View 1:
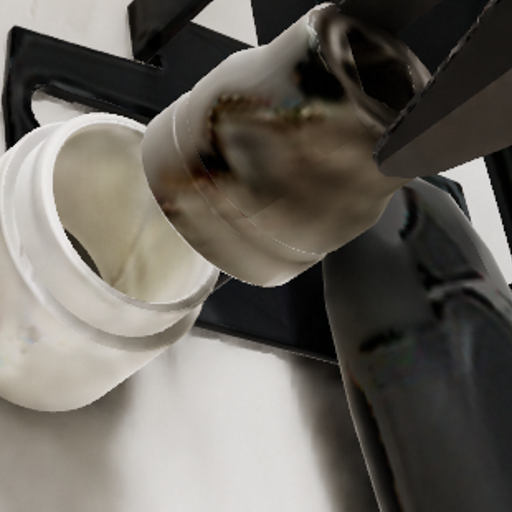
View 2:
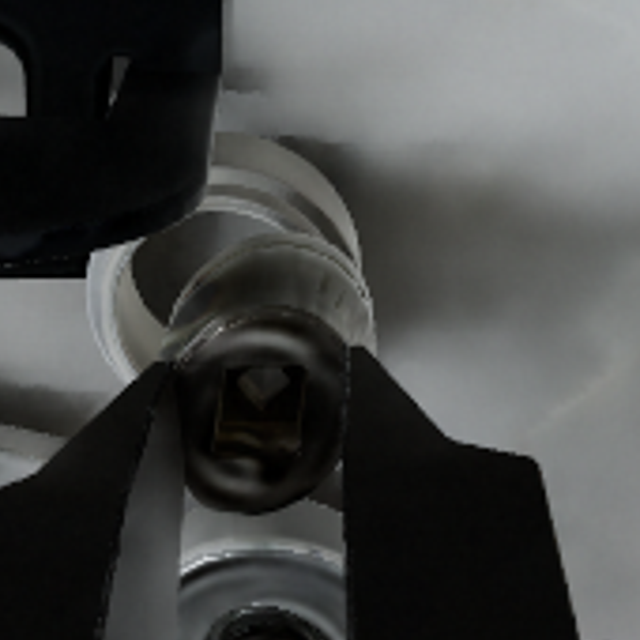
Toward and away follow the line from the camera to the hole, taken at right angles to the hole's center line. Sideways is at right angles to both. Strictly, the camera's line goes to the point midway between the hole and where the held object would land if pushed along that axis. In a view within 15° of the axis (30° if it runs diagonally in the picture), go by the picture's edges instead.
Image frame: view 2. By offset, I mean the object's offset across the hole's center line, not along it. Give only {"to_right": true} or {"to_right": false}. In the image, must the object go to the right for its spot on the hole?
{"to_right": false}

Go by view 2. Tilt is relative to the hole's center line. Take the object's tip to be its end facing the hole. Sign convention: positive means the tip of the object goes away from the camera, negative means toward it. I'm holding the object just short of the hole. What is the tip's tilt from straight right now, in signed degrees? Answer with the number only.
1.7

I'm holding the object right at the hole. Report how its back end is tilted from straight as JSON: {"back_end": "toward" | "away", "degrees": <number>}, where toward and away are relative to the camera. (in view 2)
{"back_end": "toward", "degrees": 1.7}

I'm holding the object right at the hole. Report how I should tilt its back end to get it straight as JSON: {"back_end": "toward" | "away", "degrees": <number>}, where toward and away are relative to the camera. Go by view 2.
{"back_end": "away", "degrees": 1.7}

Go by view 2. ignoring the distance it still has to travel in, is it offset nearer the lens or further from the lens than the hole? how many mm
nearer the lens, 2 mm

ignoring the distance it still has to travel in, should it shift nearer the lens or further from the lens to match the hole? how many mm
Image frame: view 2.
further from the lens, 2 mm
